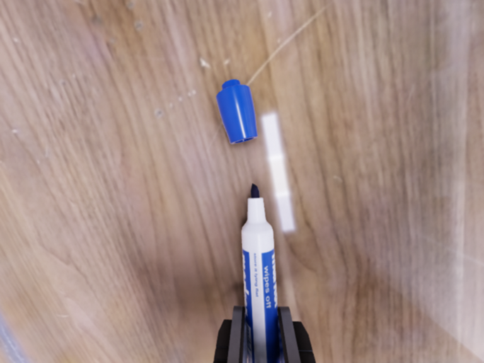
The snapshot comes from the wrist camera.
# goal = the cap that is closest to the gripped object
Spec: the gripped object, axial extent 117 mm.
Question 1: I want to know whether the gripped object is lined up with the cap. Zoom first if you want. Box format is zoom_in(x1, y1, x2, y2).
zoom_in(200, 110, 350, 260)
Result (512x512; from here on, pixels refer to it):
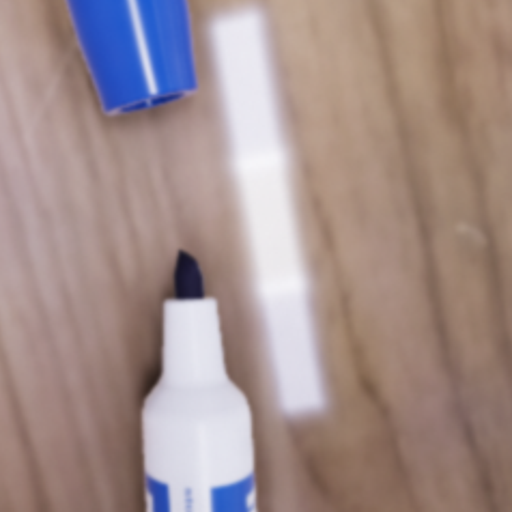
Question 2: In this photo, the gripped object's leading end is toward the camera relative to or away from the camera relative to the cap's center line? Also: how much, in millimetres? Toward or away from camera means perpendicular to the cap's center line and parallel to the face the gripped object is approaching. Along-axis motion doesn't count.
Hard to tell from this view: somewhere between 6.0 mm toward and 8.0 mm away. A closer look or another angle would help.
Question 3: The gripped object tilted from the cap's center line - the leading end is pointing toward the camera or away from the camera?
away
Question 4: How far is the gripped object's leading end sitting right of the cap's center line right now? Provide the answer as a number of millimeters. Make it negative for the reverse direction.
-0.3
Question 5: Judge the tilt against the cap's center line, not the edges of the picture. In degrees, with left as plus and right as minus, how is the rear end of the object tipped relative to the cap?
+10.4°
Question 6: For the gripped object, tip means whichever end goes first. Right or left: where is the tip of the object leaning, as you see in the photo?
right
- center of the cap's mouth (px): (151, 103)
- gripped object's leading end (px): (183, 248)
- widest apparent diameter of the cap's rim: 68 px
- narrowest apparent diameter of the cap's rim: 7 px
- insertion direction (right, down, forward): [-0.24, -0.96, -0.16]
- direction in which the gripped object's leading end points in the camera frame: [-0.05, -1.00, 0.05]
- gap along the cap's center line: 24.6 mm
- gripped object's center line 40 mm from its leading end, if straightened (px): (233, 454)
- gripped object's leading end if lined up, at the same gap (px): (186, 253)
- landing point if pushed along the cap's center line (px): (150, 106)
